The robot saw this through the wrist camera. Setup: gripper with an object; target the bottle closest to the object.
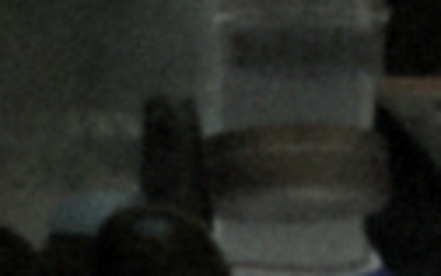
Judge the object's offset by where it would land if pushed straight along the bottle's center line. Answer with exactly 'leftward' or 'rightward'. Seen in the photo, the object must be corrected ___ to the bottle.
rightward
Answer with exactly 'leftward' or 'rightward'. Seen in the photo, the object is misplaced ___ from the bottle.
leftward
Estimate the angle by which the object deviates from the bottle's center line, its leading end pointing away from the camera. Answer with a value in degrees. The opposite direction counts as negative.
+9.1
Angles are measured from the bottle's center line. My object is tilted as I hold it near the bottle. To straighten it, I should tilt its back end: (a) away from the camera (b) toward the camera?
a
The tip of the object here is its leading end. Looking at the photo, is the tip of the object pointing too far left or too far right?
It's pointing too far left.
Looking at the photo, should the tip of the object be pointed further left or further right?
It should be pointed further right.
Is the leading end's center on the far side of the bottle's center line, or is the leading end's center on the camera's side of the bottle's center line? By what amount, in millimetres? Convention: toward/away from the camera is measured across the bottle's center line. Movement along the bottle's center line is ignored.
Can't tell exactly from this view: probably between 30.0 mm to the camera's side and 7.0 mm to the camera's side. A closer look or another angle would help.
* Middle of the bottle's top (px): (299,73)
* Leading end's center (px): (289,143)
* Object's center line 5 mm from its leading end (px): (291,179)
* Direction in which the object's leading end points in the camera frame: [-0.01, -0.96, 0.29]
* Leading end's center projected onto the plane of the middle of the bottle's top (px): (288,66)
